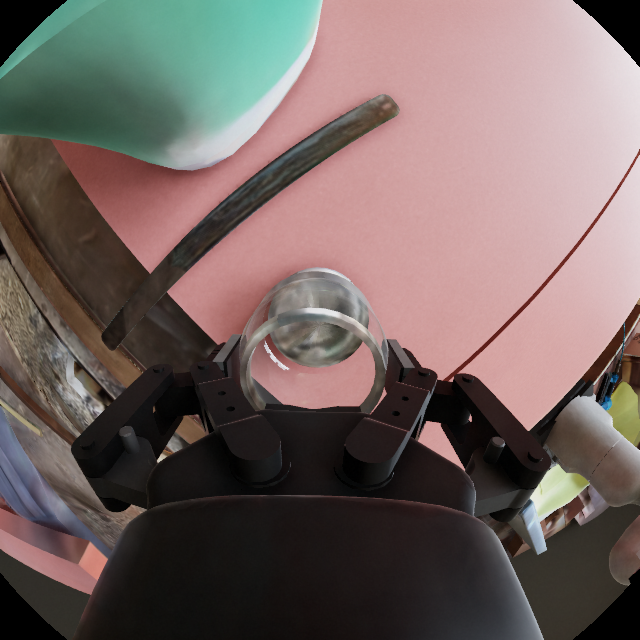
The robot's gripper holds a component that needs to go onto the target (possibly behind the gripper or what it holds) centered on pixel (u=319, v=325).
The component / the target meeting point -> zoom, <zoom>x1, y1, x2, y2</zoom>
<zoom>240, 230, 390, 380</zoom>
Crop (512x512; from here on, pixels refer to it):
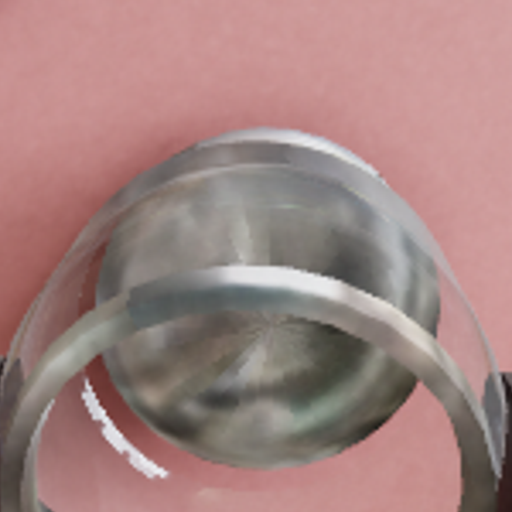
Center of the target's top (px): [270, 324]
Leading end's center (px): [256, 337]
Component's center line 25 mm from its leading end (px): [253, 395]
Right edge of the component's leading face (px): [445, 311]
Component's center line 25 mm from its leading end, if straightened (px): [264, 391]
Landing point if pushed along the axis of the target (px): [255, 325]
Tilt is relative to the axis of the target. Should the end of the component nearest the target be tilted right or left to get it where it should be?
left
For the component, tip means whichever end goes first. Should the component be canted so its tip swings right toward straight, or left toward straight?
Left
